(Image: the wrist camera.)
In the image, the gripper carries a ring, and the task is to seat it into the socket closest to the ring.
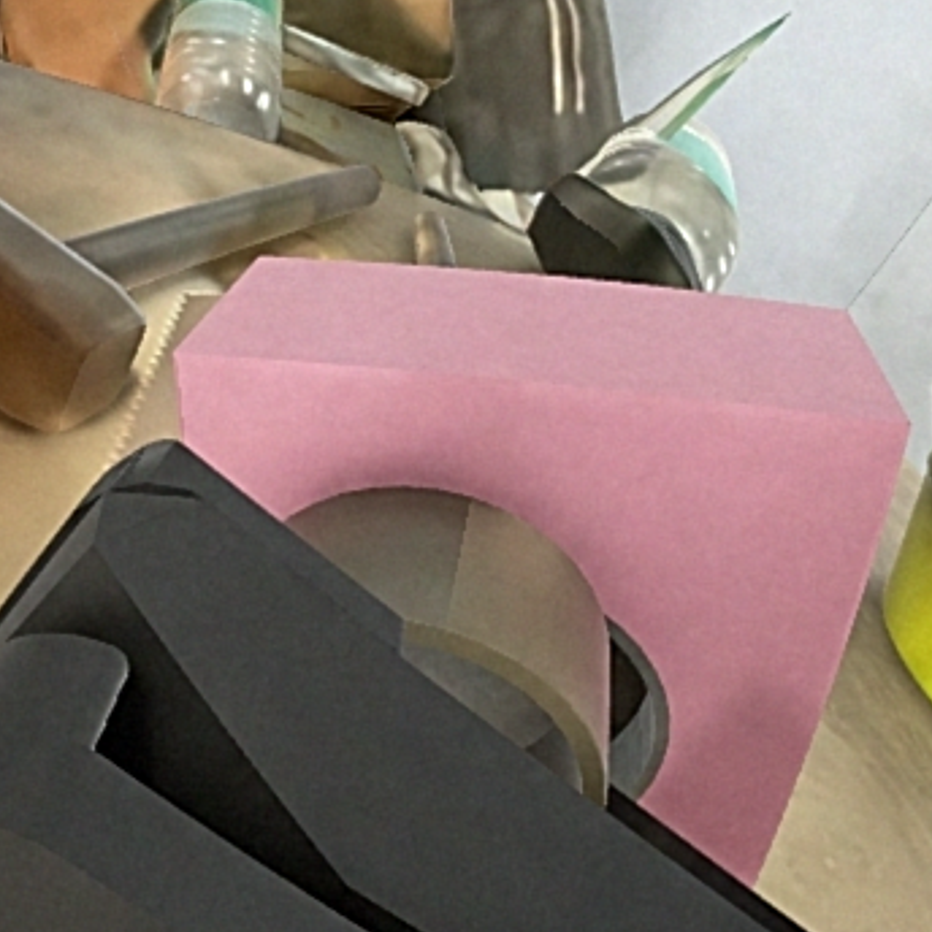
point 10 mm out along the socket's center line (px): (464, 774)
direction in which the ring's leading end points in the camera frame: [0.17, -0.53, 0.83]
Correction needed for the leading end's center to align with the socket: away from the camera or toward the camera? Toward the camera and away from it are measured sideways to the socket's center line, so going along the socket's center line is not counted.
away
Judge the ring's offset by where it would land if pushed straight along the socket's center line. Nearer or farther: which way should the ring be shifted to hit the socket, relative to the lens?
Farther
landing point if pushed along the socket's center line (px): (420, 635)
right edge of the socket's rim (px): (648, 762)
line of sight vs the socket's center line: 45°
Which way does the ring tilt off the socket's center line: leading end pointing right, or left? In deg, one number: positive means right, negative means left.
-1
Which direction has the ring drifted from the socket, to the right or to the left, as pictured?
It has drifted to the left.
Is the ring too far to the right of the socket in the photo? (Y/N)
N
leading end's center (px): (417, 647)
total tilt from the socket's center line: 1°
